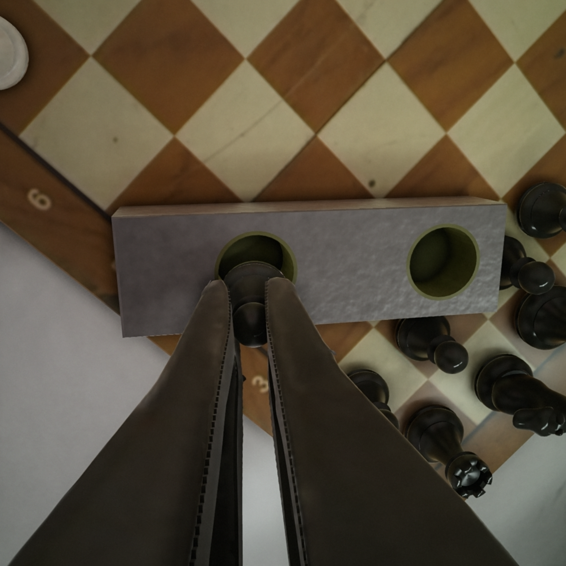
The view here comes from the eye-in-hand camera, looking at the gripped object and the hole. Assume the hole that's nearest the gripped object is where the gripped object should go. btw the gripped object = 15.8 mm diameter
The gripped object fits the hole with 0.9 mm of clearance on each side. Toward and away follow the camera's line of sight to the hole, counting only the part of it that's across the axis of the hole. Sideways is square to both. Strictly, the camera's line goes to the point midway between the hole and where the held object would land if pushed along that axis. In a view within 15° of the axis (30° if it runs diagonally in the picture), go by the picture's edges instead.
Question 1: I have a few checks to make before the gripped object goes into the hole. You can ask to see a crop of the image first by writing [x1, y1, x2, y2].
[150, 120, 360, 330]
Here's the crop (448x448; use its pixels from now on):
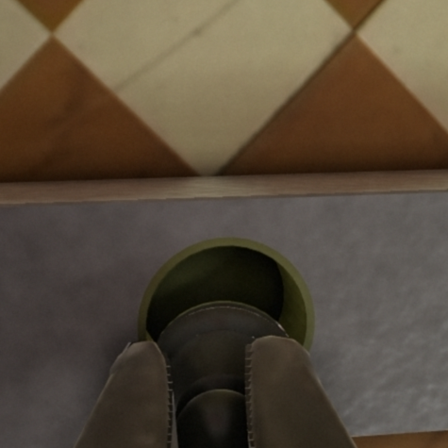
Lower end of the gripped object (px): (224, 372)

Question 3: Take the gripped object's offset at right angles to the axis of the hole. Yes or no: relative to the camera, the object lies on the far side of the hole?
Yes

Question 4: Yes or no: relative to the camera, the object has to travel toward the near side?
Yes
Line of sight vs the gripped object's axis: 17°
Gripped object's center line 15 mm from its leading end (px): (221, 419)
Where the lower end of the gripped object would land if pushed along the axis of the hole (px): (218, 359)
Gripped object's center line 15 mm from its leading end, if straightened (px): (244, 417)
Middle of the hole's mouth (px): (227, 325)
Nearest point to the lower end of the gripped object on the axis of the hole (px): (233, 337)
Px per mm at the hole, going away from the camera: 8.8
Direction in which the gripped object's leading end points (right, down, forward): [-0.03, -0.27, 0.96]
